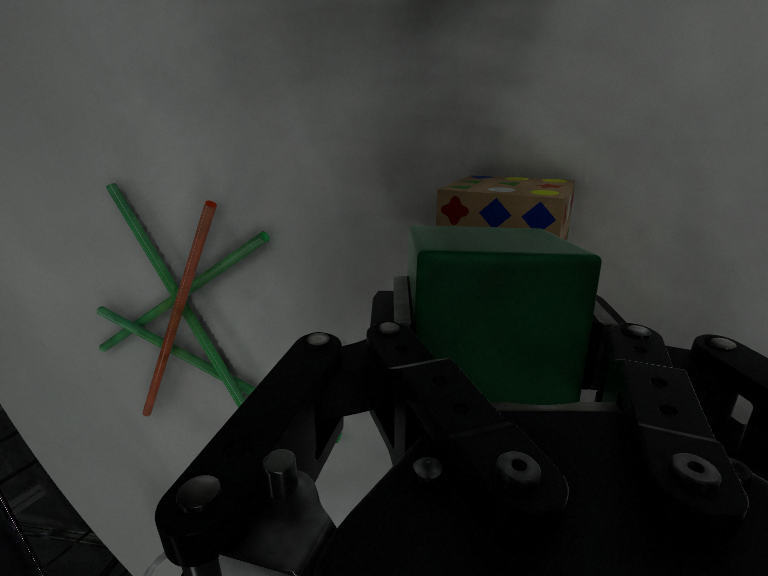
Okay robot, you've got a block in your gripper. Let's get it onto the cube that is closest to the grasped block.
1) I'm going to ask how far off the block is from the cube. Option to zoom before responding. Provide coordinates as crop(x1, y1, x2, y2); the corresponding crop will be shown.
crop(330, 100, 690, 460)
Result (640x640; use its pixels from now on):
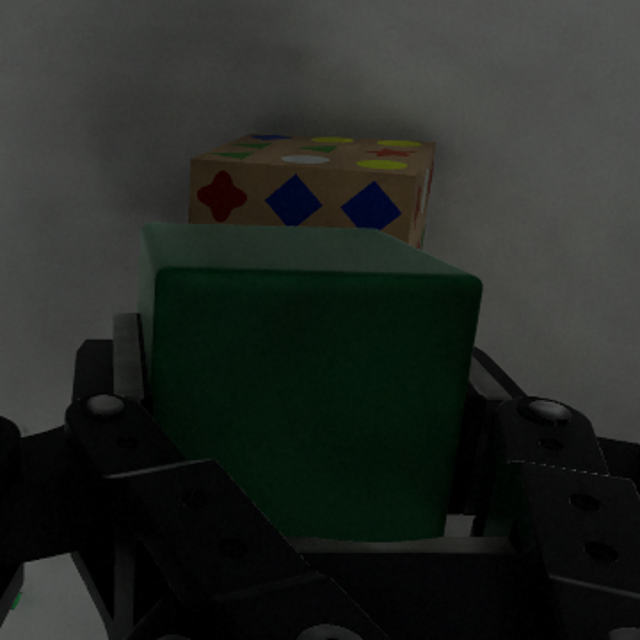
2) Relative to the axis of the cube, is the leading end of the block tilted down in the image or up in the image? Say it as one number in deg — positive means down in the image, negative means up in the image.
5
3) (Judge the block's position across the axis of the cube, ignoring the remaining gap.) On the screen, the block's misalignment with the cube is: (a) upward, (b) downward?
(b) downward
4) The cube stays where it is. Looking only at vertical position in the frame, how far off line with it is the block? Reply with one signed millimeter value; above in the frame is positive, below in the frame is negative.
-5.5 mm
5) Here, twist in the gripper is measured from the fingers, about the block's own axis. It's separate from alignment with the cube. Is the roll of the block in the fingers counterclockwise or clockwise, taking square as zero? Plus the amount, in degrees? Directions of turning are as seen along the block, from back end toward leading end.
Clockwise, 1°
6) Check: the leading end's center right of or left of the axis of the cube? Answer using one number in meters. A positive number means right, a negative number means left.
-0.0005
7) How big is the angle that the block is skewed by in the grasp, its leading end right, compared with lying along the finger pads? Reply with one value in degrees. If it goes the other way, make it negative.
0
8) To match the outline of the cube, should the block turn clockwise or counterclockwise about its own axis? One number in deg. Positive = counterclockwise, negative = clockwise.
1
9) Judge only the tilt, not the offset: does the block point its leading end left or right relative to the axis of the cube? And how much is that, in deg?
Left, 25°
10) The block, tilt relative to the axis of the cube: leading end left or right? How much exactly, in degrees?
Left, 25°
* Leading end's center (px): [251, 339]
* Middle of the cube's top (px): [289, 274]
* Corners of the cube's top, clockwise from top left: [188, 158], [419, 173], [390, 391], [182, 357]
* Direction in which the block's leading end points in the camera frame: [0.00, -0.28, 0.96]
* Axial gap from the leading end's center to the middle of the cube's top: 0.0326 m
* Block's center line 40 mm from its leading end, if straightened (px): [191, 415]
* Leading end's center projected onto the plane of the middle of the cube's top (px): [285, 295]
